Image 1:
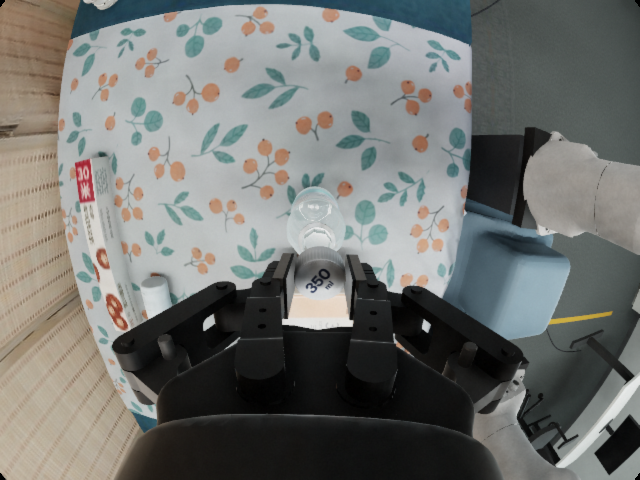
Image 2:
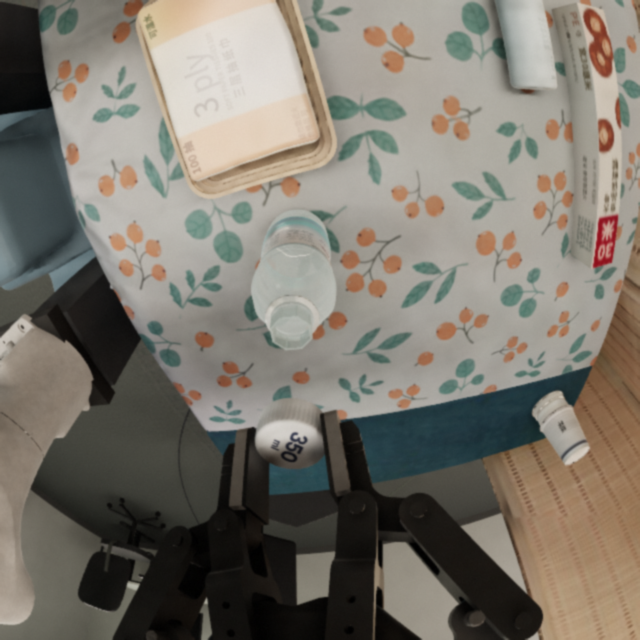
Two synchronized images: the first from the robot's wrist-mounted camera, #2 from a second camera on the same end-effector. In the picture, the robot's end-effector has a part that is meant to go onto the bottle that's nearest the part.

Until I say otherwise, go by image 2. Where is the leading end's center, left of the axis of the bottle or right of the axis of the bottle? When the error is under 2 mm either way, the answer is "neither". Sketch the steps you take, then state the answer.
Leading end at x=293, y=423, bottle at x=291, y=333
Gap along the axis ≈ 56.8 mm
Pushed straight on, it lands at x=295, y=343
Its miss has a component of 4.4 px right
Scale that way ≈ 1.79 px/mm
Offset = 4.4 / 1.79 = 2.5 mm
Answer: Right

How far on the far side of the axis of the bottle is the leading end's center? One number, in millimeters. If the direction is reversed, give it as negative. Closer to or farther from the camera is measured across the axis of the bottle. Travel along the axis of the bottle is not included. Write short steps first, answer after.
Image 2: leading end at x=293, y=423, bottle at x=291, y=333
Image 1: leading end at x=319, y=267, bottle at x=317, y=246
Let g be the gap along the axis, d the offset away from image 2's camera, and s the offset to the right in image 2
s ≈ 2.5 mm
In image 2 it looks 39.3 mm out along the axis: 0.6 g + 0.8 d - 0.01 s = 39.3
In image 1 it looks 12.5 mm out along the axis: 0.34 g - 0.86 d - 0.37 s = 12.5
Solving: g = 56.5 mm, d = 6.7 mm
Answer: 6.7

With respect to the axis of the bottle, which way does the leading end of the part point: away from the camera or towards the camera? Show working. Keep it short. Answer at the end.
If it were straight, the part would be seen about 52° from end-on
It's seen about 43° from end-on
Its rear end leans 52 - 43 = 9° towards the camera, so its leading end points away from the camera
Answer: Away

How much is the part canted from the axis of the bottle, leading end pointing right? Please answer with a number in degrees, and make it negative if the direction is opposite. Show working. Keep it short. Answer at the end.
Leading end at x=293, y=423
10 mm back along its center line: x=291, y=440
If it were straight, that would be at x=292, y=442
The difference has a component of 1.6 px left
At about 2.42 px/mm, that's 1.6 / 2.42 = 0.7 mm
Its rear end leans asin(0.7 / 10) = 4° that way, so its leading end points right
Answer: 4

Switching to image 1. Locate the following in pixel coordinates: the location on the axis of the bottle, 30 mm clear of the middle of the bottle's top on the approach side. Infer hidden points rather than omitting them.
x=318, y=260

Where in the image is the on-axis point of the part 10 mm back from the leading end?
x=319, y=276

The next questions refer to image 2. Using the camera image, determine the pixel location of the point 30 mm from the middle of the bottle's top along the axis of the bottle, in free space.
x=289, y=371

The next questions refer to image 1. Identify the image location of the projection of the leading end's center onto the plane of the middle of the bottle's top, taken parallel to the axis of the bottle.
x=317, y=238
